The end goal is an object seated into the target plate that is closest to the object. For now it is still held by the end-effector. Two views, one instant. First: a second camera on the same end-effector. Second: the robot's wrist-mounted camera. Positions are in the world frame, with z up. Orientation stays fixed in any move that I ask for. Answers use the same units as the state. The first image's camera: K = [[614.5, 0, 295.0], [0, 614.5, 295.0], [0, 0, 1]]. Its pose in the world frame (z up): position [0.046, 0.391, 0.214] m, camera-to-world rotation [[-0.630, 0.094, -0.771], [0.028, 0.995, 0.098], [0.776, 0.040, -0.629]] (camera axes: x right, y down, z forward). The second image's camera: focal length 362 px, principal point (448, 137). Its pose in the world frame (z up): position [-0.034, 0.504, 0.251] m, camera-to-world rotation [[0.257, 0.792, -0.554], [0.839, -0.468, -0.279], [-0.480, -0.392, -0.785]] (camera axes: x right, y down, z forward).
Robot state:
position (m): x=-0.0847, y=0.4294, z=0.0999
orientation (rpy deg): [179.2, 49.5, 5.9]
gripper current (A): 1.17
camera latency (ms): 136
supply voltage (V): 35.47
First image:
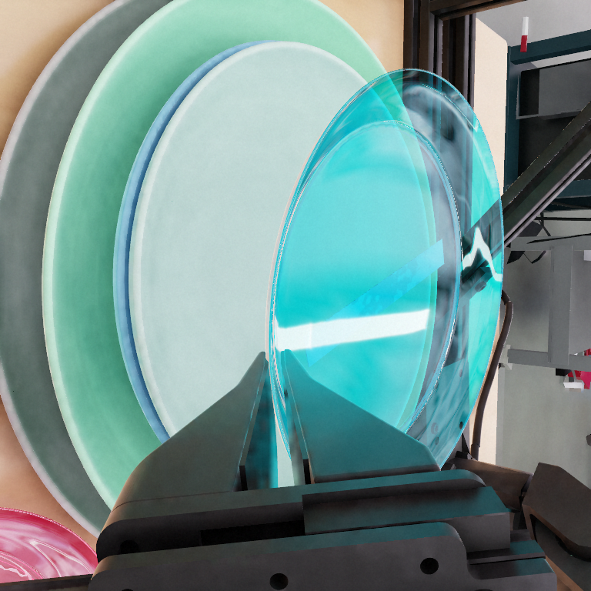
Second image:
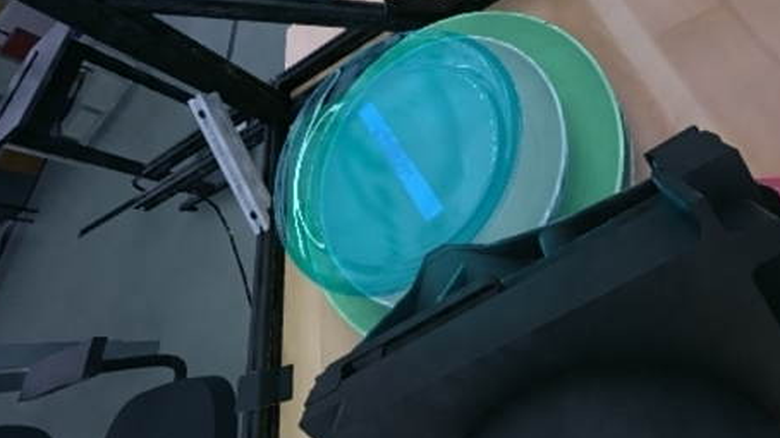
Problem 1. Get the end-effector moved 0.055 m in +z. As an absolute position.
x=-0.0847, y=0.4294, z=0.1549
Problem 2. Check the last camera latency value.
136 ms
